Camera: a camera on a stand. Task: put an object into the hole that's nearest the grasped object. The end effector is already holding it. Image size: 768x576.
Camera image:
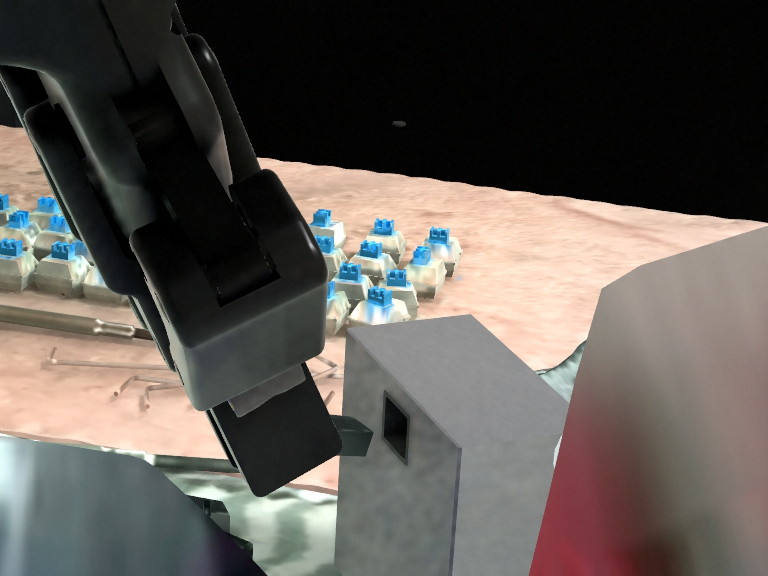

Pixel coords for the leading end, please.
(366, 439)
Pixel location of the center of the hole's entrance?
(395, 427)
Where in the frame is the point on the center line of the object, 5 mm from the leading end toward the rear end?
(346, 437)
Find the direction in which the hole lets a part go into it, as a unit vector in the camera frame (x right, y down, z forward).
[0.92, -0.10, 0.37]
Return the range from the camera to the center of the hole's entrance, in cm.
43.9 cm
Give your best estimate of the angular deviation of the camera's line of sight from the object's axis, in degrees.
62 degrees
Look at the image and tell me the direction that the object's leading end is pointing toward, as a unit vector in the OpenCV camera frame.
[0.87, 0.12, 0.47]
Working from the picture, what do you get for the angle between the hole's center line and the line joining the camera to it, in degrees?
68 degrees
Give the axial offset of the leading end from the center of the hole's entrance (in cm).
0.84 cm
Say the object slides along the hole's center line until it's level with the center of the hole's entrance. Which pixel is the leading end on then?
(401, 434)
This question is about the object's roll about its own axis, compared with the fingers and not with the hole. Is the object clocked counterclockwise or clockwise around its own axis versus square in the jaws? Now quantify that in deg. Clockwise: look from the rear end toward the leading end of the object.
Counterclockwise, 4 degrees
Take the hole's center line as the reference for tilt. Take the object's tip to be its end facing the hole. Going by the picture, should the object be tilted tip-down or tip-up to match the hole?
tip-up
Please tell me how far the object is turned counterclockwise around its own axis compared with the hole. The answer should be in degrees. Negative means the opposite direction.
-4
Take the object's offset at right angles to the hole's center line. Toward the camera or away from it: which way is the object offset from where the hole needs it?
Toward
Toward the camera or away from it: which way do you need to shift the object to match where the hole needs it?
Away
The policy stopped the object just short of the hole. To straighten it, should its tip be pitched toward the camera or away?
Its tip should be pitched toward the camera.
